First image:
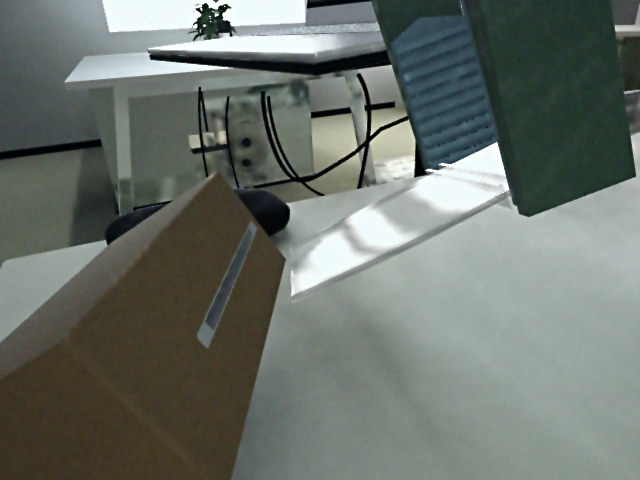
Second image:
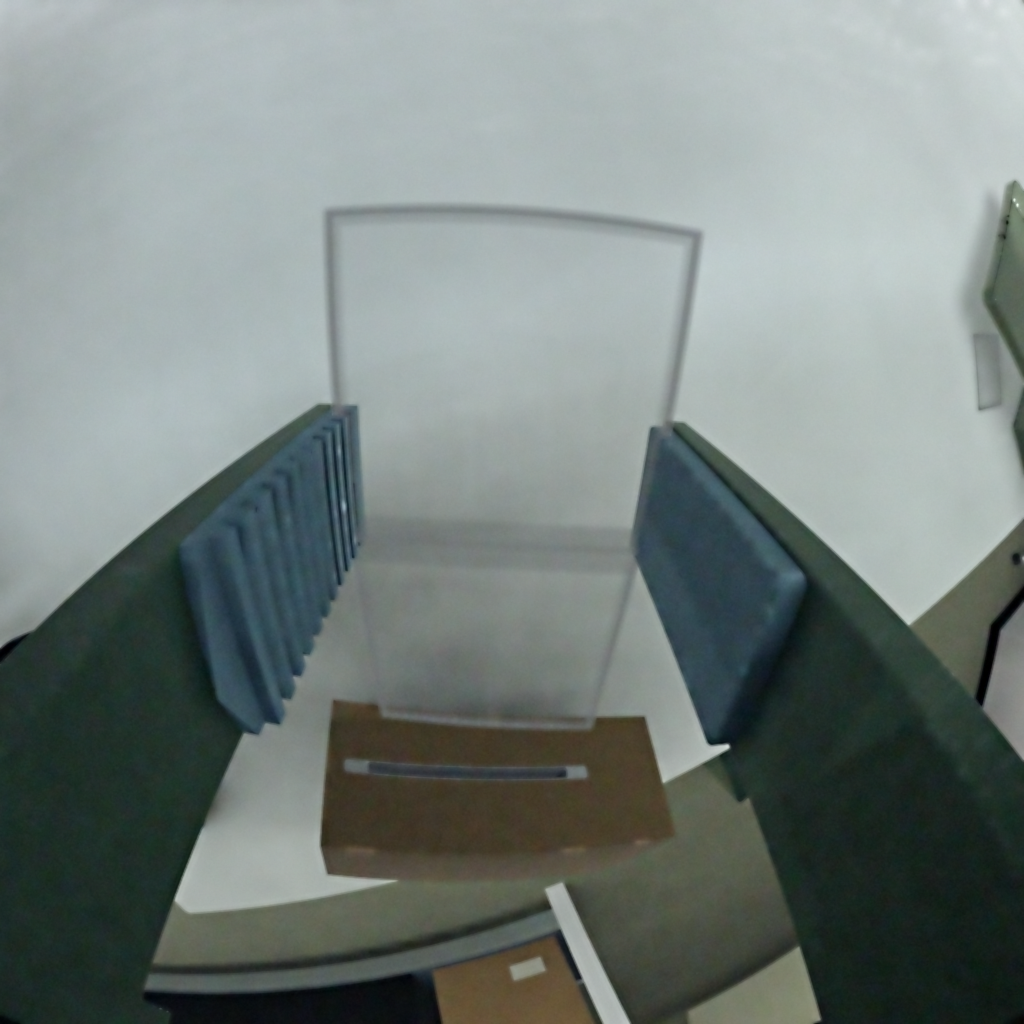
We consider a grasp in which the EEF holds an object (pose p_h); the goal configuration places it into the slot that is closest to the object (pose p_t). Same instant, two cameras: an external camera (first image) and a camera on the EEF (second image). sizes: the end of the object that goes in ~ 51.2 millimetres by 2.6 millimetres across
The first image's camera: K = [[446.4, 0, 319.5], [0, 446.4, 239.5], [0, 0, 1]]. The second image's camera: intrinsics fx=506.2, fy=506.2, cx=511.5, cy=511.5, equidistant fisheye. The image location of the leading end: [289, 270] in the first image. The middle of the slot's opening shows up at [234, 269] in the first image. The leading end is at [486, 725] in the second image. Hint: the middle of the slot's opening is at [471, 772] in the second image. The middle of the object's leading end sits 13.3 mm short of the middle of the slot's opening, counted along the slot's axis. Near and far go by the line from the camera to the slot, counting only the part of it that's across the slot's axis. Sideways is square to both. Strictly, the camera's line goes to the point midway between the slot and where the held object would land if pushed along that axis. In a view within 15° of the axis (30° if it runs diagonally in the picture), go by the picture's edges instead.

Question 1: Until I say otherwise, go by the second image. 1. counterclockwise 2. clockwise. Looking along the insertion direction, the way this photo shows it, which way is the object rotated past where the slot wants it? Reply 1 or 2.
2
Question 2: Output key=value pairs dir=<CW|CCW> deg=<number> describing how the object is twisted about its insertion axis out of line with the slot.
dir=CW deg=8
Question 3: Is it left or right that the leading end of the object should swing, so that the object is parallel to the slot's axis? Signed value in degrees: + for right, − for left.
-15
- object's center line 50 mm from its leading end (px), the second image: [494, 563]
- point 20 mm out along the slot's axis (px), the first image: [293, 234]
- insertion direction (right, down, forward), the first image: [-0.83, 0.48, 0.26]
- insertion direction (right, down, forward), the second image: [-0.28, 0.74, 0.61]
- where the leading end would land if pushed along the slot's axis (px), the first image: [250, 292]
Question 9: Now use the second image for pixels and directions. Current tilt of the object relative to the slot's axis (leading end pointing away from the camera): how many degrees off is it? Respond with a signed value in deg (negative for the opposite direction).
-1
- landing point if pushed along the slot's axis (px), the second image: [474, 746]
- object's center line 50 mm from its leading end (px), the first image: [455, 187]
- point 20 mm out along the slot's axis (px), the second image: [491, 742]
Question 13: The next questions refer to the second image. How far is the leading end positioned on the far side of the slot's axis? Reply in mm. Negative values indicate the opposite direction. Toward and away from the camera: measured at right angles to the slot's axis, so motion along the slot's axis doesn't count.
7.1
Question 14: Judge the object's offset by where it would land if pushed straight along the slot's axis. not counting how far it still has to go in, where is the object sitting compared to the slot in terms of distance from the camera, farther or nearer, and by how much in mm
farther, 7.1 mm
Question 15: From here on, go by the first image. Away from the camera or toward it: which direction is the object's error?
Away from the camera.
